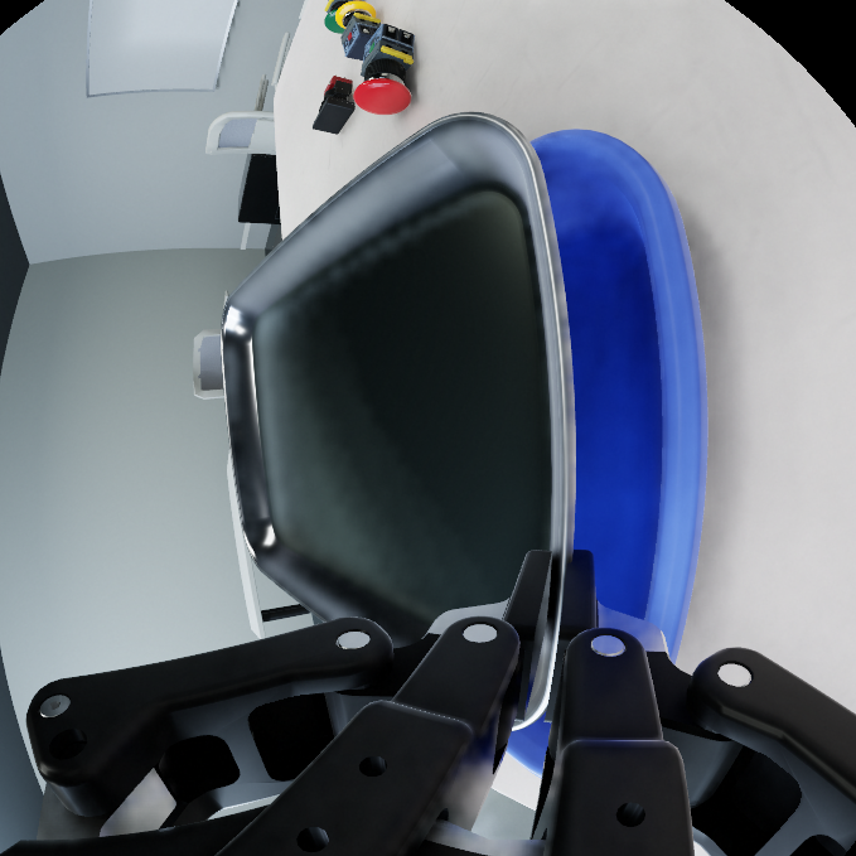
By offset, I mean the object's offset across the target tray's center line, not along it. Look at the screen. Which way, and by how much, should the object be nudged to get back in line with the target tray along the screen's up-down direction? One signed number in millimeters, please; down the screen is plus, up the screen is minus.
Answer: +16.7 mm

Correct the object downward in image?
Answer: Yes

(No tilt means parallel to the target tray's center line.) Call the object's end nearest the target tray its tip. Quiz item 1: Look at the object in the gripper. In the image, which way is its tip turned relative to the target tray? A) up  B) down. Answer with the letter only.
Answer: A

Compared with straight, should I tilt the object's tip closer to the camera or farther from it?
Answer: Closer to the camera.

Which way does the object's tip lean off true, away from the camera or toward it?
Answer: Away

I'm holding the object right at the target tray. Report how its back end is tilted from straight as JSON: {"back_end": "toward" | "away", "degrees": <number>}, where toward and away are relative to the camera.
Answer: {"back_end": "toward", "degrees": 11}

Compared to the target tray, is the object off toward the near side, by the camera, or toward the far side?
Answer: Toward the near side, 4.7 mm.

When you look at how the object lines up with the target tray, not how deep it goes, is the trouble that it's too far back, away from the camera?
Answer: No

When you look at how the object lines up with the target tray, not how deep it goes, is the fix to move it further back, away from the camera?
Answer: Yes
